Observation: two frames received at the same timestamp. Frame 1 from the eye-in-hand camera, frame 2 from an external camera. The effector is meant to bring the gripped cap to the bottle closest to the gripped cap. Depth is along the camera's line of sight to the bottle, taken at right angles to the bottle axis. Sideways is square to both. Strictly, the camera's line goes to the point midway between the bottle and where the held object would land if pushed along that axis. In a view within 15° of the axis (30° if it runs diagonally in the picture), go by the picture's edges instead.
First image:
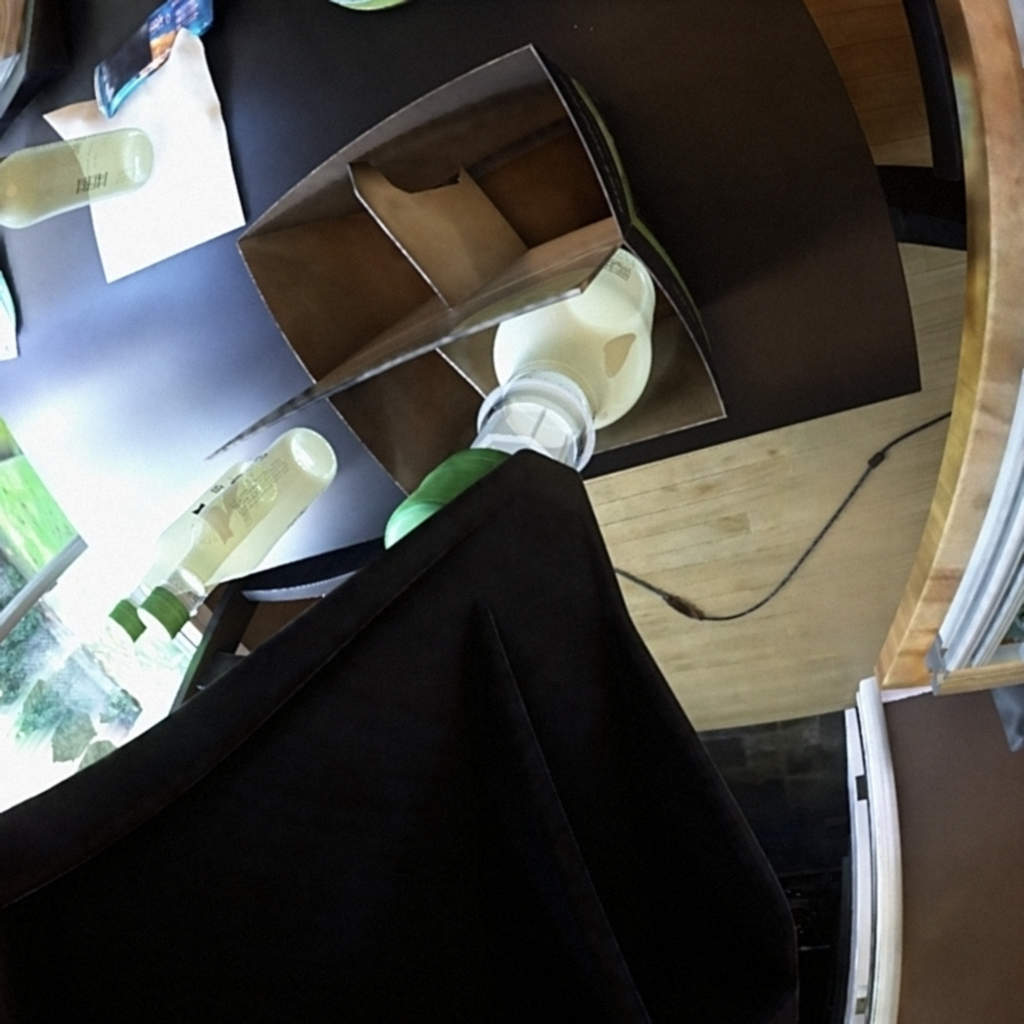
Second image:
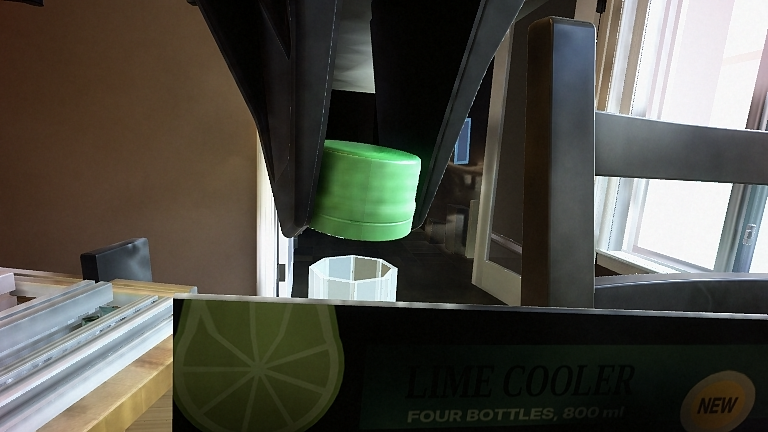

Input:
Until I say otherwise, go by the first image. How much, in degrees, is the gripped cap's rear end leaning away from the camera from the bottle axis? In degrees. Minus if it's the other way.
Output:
-1

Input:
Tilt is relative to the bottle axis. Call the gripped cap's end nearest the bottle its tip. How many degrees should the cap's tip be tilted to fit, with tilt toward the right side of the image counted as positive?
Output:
-8°
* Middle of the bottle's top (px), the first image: (513,479)
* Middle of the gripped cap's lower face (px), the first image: (496,513)
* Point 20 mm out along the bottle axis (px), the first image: (480,548)
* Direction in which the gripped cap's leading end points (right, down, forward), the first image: [0.39, -0.53, 0.76]
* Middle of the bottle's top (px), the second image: (353,267)
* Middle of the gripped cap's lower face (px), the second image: (355,221)
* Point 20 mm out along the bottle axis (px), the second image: (357,182)
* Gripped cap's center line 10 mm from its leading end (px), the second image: (361,178)
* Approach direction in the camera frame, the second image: [-0.05, 0.98, 0.17]
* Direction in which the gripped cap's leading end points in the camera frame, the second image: [-0.15, 0.95, 0.27]
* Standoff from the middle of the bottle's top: 11 mm
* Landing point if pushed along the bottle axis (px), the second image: (353,267)
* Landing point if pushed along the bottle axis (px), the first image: (513,478)
